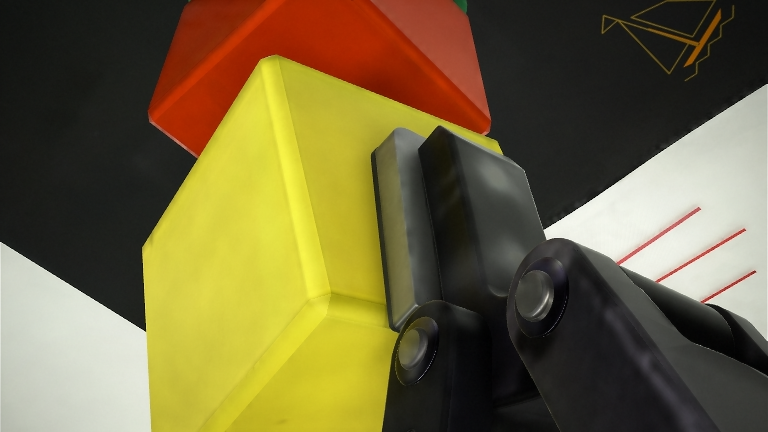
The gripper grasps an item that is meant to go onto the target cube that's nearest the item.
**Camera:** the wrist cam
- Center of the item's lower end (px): (319, 191)
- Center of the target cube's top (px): (321, 127)
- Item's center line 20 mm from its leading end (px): (340, 276)
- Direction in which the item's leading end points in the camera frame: [-0.22, -0.73, 0.65]
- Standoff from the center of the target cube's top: 18 mm
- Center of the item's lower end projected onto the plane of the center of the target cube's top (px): (322, 136)

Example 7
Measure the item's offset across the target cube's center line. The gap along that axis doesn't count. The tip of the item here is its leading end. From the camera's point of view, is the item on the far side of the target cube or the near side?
The far side

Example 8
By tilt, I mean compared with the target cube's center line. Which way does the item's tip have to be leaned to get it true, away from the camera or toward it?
Away

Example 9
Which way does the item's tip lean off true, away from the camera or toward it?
Toward

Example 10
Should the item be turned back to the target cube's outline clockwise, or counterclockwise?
clockwise

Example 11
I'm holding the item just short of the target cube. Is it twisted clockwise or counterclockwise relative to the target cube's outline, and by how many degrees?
Counterclockwise, 15 degrees.

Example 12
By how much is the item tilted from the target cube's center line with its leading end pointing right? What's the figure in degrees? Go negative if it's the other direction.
-12
